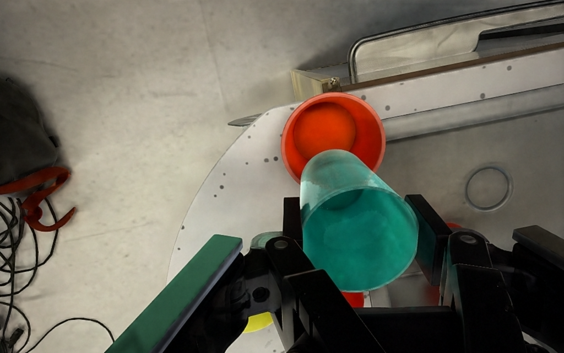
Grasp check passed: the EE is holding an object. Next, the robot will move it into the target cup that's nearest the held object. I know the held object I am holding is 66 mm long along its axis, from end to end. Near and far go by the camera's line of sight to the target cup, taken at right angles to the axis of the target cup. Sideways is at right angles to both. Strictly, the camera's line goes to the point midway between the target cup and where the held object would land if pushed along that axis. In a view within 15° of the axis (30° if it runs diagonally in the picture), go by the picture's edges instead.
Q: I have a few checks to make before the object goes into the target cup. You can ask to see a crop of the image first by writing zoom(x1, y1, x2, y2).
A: zoom(230, 40, 470, 280)
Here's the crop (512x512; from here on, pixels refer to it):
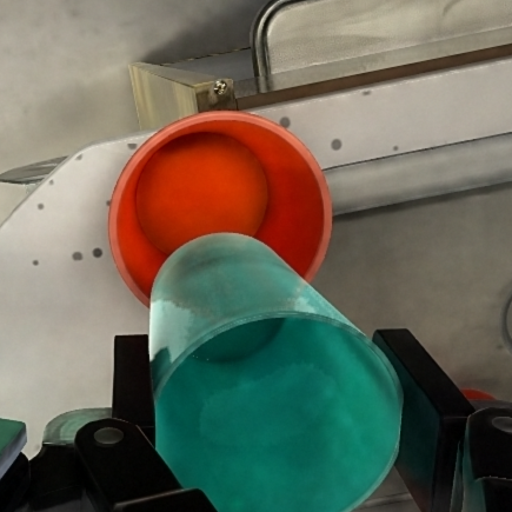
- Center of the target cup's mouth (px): (220,225)
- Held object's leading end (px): (220,298)
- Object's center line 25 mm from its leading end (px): (237,339)
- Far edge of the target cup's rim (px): (269,310)
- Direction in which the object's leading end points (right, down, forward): [-0.03, -0.37, 0.93]
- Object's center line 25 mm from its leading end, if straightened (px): (236,330)
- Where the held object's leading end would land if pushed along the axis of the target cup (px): (218,293)
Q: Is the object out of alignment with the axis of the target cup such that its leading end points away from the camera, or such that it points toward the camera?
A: Toward
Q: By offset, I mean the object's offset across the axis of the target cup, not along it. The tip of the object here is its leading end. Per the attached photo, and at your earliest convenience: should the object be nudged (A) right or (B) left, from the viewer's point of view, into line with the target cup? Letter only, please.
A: A
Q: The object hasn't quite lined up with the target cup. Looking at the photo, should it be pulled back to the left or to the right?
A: It should be pulled back to the right.
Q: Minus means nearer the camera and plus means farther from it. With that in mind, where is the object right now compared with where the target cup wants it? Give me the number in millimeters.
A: +16 mm
